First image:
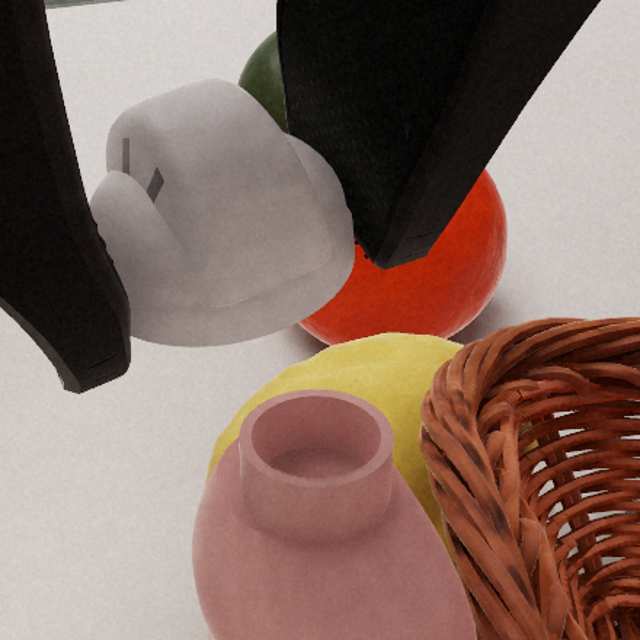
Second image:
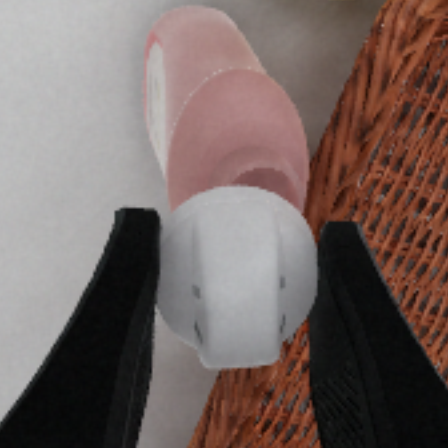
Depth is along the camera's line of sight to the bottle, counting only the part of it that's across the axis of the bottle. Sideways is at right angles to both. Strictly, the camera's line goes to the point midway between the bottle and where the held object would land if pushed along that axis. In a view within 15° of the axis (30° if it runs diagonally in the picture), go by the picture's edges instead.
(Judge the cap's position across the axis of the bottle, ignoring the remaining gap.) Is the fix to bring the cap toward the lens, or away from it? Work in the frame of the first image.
Away from the lens, 2.6 mm.
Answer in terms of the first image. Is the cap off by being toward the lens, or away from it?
Toward the lens, 2.6 mm.
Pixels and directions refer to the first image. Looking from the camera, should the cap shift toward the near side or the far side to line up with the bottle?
Far side
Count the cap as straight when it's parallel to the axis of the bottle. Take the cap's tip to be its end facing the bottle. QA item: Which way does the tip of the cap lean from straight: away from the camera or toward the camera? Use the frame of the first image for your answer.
The tip leans 4° away from the camera.
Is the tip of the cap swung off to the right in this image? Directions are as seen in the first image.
Yes.
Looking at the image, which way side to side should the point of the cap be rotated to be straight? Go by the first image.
Left
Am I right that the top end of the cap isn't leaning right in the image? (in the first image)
Yes
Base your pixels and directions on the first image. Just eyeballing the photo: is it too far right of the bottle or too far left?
It's too far left.
